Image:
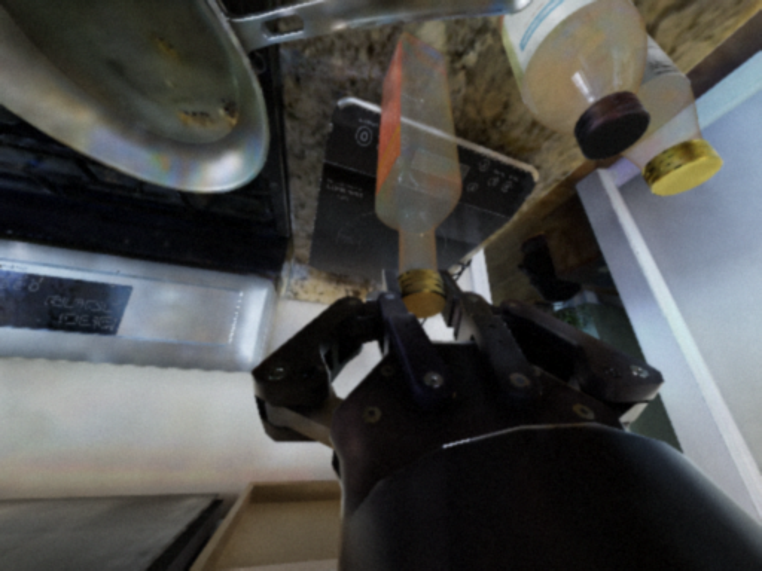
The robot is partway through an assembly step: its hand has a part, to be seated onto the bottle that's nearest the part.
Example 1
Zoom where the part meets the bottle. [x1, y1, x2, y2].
[330, 210, 480, 360]
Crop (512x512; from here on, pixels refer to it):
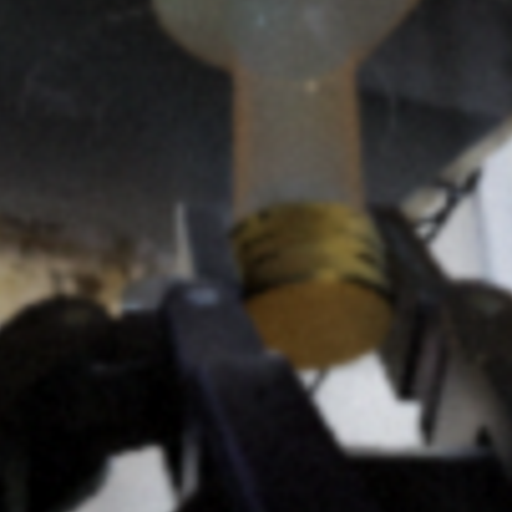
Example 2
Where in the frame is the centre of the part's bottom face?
(297, 255)
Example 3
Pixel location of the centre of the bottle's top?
(298, 229)
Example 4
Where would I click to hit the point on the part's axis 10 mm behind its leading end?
(304, 299)
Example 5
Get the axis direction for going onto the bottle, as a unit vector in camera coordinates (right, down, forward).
[0.04, -0.90, 0.43]
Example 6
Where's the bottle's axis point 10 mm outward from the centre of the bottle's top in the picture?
(299, 277)
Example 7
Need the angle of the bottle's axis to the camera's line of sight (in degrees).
62
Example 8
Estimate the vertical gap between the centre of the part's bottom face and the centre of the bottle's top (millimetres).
6
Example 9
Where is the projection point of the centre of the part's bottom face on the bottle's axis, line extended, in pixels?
(299, 259)
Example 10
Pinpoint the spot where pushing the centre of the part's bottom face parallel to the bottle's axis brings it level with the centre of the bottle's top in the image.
(296, 225)
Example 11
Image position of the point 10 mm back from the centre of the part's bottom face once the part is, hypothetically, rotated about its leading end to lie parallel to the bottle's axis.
(298, 305)
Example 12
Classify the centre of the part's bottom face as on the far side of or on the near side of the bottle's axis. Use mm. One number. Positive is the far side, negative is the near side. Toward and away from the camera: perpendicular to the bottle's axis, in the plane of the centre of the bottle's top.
-2
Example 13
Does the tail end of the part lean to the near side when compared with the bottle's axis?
yes
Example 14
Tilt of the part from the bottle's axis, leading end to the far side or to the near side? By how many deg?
12 deg to the far side
